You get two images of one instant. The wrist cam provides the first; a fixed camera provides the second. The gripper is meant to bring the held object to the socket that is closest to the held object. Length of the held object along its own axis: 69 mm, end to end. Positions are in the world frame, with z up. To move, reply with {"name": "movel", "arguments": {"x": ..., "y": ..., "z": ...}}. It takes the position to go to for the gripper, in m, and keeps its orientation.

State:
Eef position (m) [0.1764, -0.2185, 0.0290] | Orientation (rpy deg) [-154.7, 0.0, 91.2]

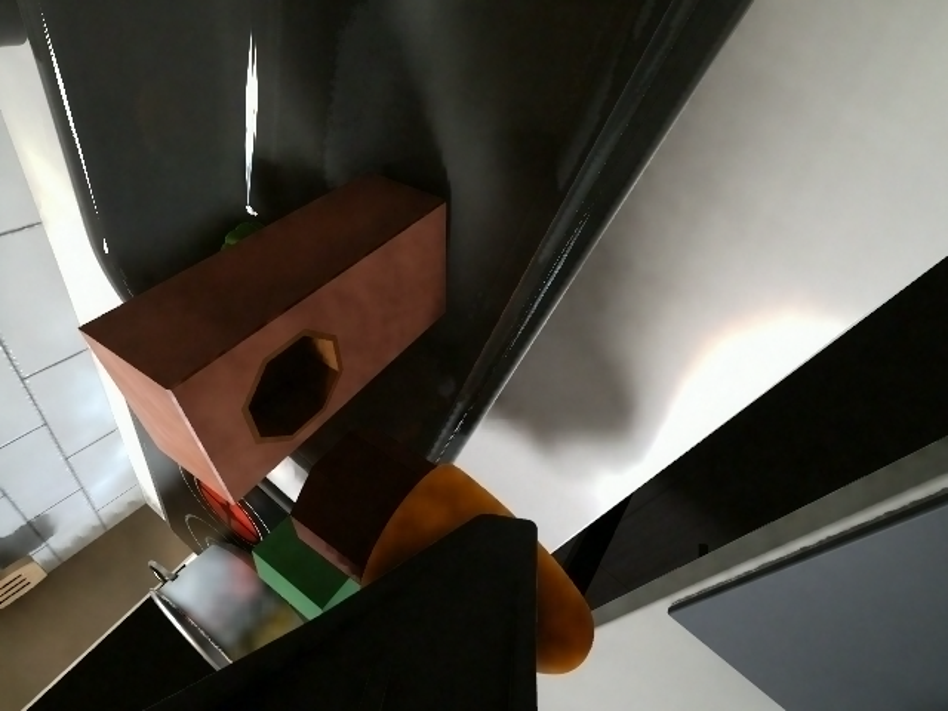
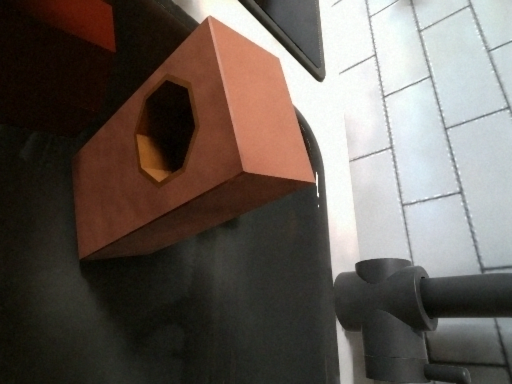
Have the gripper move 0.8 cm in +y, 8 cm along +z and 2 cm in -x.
{"name": "movel", "arguments": {"x": 0.1564, "y": -0.2105, "z": 0.1090}}
